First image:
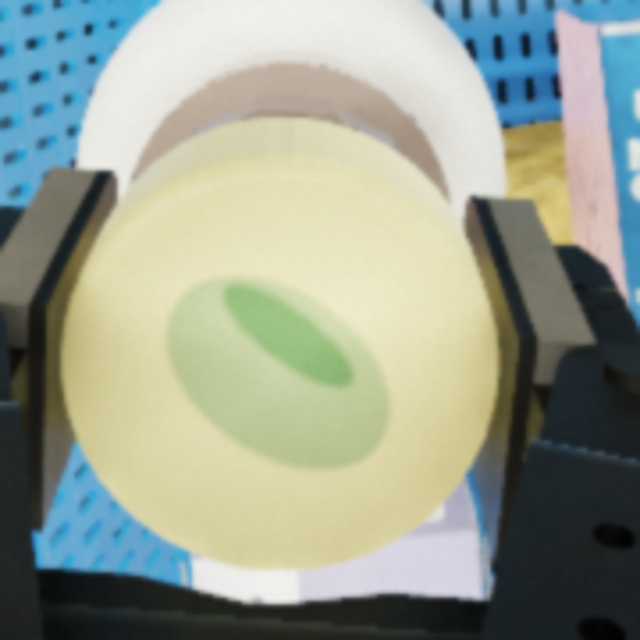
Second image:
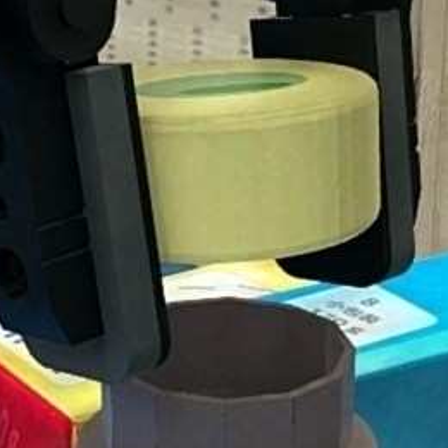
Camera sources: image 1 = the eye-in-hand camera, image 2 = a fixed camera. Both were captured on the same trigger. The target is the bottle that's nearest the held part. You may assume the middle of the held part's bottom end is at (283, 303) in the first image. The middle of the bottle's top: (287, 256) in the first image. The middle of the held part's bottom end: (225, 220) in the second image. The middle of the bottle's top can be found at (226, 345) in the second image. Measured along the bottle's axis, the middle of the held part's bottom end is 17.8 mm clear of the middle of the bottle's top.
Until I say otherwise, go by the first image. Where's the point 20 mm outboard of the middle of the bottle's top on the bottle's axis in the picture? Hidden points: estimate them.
(285, 303)
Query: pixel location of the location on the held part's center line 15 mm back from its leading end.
(279, 361)
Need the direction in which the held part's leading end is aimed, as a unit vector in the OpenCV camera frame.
[0.02, -0.17, 0.99]
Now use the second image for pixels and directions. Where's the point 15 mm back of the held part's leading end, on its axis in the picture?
(219, 107)
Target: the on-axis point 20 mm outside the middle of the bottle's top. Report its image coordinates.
(228, 205)
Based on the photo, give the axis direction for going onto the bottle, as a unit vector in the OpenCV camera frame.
[0.00, 0.93, 0.37]
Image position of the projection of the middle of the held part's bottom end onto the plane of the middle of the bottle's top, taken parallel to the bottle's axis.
(224, 344)
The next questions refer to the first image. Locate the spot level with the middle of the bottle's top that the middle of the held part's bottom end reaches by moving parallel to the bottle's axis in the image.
(285, 261)
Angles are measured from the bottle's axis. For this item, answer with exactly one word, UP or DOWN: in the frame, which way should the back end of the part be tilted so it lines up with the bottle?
UP
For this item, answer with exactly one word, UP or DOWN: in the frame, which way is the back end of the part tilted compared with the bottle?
DOWN
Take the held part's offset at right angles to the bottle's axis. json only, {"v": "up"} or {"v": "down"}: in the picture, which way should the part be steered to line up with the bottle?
{"v": "up"}
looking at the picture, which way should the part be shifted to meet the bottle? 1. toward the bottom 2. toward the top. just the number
2
